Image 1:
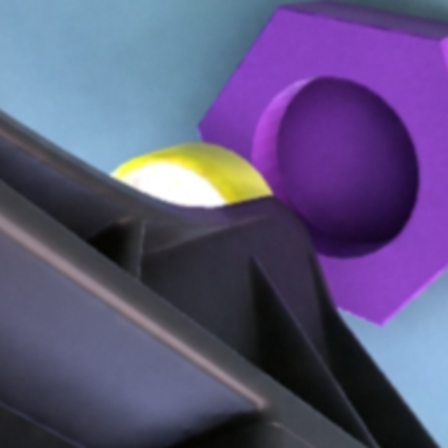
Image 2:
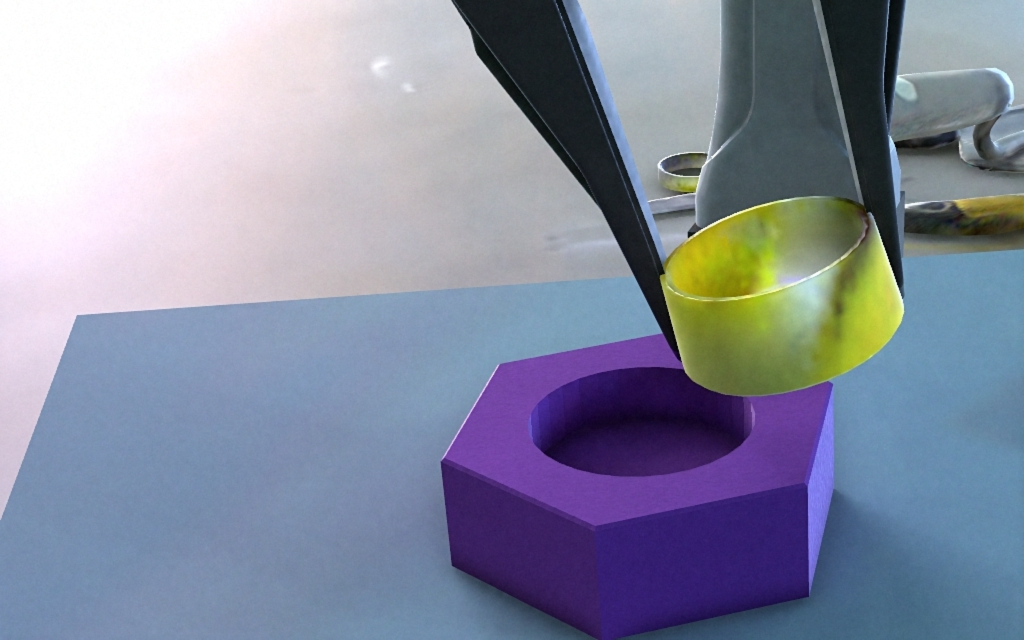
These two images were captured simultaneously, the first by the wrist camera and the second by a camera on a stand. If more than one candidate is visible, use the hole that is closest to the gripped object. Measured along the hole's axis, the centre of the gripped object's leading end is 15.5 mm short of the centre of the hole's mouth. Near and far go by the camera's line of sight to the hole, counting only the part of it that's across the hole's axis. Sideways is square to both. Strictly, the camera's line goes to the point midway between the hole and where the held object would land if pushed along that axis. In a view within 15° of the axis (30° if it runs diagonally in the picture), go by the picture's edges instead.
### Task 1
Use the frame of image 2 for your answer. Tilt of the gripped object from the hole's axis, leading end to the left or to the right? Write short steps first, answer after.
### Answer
Leading end at [793, 338]
10 mm back along its center line: [777, 287]
If it were straight, that would be at [792, 285]
The difference has a component of 14.9 px to the left
At about 6.0 px/mm, that's 14.9 / 6.0 = 2.5 mm
Its back end leans asin(2.5 / 10) = 14° that way, so its leading end points to the right
Answer: right
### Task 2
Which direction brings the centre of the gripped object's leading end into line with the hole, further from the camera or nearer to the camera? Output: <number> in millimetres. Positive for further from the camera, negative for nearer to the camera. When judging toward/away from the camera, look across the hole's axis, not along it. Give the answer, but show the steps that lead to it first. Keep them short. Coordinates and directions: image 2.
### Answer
Image 2: leading end at [793, 338], hole at [641, 418]
Image 1: leading end at [201, 228], hole at [329, 170]
Let g be the gap along the axis, d the offset away from image 2's camera, and s the offset to the right in image 2
s ≈ 26.7 mm
In image 2 it looks 12.4 mm out along the axis: 0.88 g + 0.48 d - 0.02 s = 12.4
In image 1 it looks -0.6 mm across the axis (down is positive): 1.0 d + 0.02 s = -0.6
Solving: g = 15.3 mm, d = -1.1 mm
Answer: 1.1
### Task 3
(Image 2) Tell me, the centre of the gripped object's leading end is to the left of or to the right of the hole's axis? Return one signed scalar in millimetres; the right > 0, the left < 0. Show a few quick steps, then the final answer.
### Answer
Leading end at [793, 338], hole at [641, 418]
Gap along the axis ≈ 15.5 mm
Pushed straight in, it lands at [794, 417]
Its miss has a component of 153.4 px to the right
Scale that way ≈ 5.74 px/mm
Offset = 153.4 / 5.74 = 26.7 mm
Answer: 26.7
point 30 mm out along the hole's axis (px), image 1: [252, 207]
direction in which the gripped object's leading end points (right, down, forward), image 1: [0.42, -0.17, 0.89]
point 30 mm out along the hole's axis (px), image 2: [632, 263]
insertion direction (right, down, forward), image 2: [0.08, 0.90, 0.43]
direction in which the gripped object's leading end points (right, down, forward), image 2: [0.32, 0.86, 0.40]
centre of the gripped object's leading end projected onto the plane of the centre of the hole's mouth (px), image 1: [240, 210]
